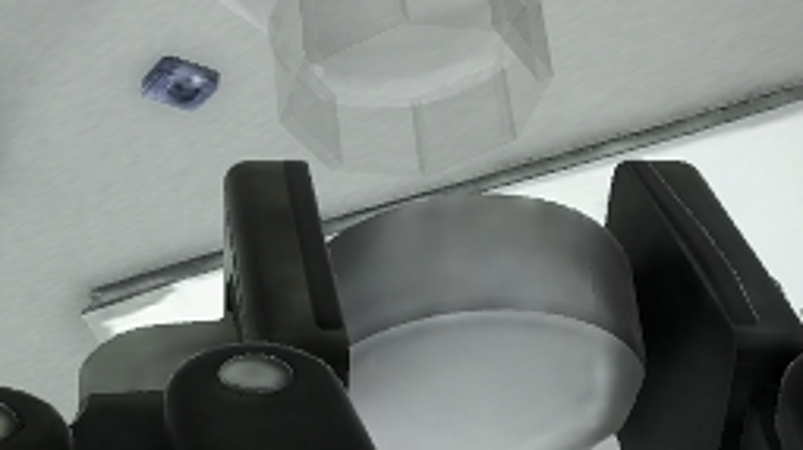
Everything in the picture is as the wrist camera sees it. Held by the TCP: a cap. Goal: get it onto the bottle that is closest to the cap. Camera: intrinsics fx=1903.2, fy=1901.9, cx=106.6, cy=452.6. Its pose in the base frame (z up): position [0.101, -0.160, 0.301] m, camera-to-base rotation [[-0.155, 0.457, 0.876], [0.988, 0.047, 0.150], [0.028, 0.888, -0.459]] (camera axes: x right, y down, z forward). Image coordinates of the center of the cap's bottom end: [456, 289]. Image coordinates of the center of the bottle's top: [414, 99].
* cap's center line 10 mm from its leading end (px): [467, 387]
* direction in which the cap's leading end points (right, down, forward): [0.00, -0.87, 0.49]
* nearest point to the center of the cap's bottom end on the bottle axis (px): [434, 256]
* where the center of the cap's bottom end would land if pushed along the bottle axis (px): [436, 135]
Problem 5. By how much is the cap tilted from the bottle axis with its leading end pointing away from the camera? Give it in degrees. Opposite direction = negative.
2
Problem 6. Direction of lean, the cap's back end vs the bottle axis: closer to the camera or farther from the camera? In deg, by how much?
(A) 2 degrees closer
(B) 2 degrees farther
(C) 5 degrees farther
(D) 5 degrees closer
A
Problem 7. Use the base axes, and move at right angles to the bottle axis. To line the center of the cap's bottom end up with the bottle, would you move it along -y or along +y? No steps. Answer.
-y
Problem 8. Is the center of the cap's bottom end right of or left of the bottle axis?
right
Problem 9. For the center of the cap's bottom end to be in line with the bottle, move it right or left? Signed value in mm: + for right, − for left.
-1.5
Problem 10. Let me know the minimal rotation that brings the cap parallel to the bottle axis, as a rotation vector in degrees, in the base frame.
[-2, 2, 0]
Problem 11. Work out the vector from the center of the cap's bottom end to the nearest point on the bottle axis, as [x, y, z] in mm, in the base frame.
[-4.9, -3.6, 0.0]
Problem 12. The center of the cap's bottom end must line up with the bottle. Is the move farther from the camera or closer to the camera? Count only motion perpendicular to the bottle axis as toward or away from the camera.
closer
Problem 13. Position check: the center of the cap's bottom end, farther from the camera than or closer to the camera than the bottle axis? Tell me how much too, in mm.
farther, 5.9 mm
